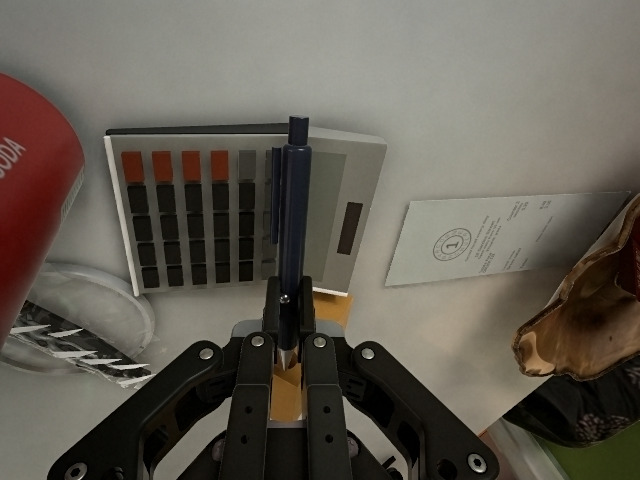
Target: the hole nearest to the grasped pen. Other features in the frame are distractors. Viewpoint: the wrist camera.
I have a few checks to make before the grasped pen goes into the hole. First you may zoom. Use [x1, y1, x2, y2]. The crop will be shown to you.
[240, 270, 380, 410]
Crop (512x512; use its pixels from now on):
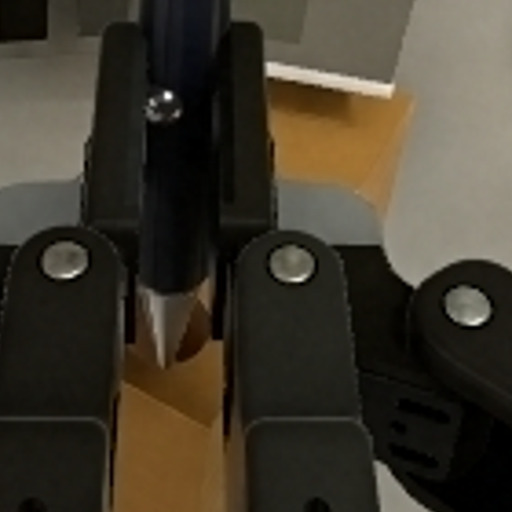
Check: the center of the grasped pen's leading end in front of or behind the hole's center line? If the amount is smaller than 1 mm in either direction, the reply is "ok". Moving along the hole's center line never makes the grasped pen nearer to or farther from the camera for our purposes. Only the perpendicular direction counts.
In front
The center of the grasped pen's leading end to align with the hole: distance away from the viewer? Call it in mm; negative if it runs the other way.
+8
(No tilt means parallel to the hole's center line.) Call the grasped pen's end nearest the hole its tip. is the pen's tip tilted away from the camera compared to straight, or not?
no
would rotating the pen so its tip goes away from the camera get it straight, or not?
yes
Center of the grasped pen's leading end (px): (165, 365)
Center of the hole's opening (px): (165, 324)
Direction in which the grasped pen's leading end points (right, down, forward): [-0.08, 0.89, 0.44]
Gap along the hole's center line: 1 mm
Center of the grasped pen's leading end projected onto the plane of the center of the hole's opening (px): (165, 369)
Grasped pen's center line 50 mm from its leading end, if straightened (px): (186, 151)
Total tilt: 11°
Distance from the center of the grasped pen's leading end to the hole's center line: 8 mm
